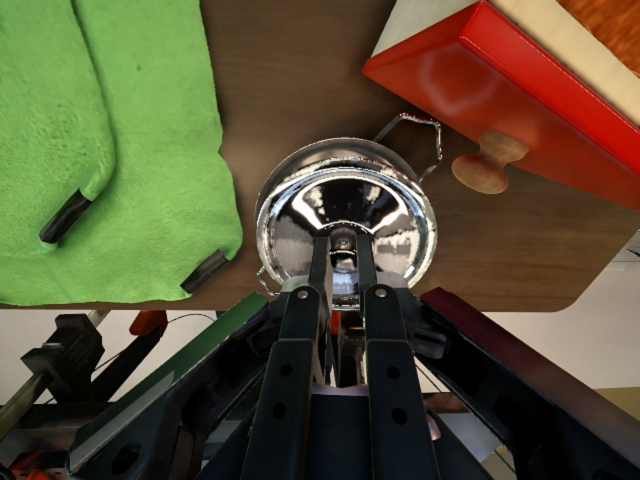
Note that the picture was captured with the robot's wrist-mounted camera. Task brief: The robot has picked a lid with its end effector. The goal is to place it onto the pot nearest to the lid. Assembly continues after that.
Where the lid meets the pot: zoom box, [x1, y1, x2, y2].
[200, 80, 530, 410]
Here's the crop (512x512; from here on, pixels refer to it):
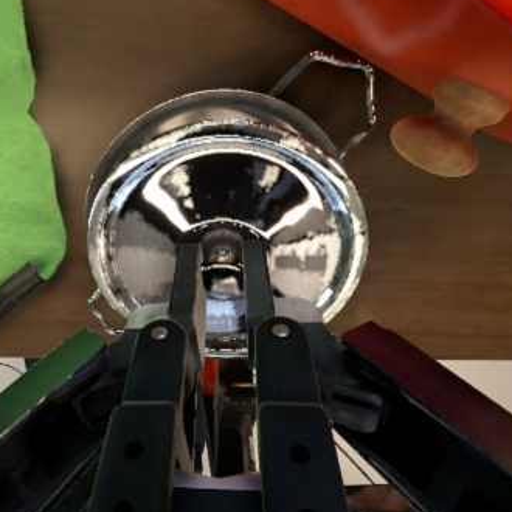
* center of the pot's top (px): [217, 230]
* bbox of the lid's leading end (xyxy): [88, 118, 366, 353]
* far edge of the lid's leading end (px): [246, 352]
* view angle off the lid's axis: 34°
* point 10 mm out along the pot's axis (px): [221, 243]
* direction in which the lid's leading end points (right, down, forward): [0.08, -0.53, 0.84]
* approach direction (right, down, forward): [-0.05, -0.53, 0.85]
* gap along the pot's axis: 10.8 mm
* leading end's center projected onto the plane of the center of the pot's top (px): [218, 243]
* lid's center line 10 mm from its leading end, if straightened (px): [226, 274]
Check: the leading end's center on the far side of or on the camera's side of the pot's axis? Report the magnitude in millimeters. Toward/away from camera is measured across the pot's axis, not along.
far side, 5.8 mm
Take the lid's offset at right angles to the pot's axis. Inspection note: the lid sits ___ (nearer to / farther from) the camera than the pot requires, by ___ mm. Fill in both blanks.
Farther from, 5.8 mm
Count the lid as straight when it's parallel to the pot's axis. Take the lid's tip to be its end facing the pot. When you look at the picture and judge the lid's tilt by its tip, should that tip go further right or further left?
The tip should go further left.
